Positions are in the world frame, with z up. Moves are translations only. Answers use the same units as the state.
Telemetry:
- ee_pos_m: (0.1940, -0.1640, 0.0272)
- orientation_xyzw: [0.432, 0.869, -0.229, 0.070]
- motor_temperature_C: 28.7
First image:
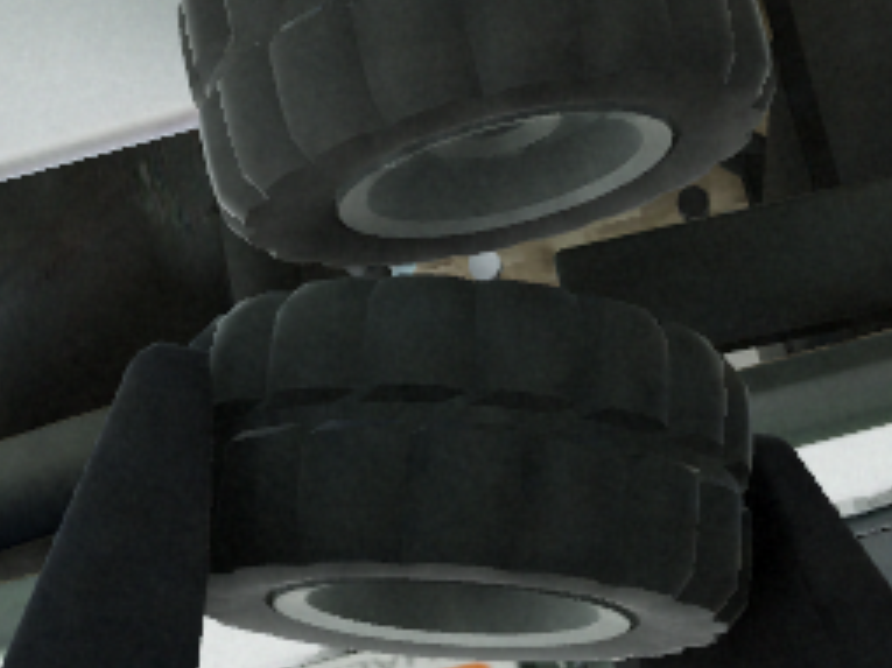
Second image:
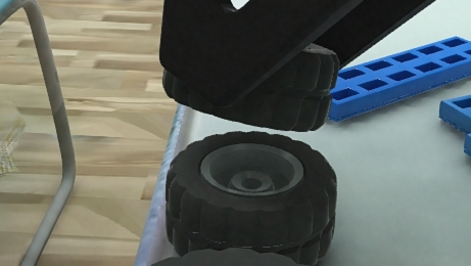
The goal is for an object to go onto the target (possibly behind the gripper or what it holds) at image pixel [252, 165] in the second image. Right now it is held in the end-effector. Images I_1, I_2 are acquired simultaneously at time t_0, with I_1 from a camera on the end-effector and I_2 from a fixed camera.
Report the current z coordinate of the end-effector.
0.0272 m
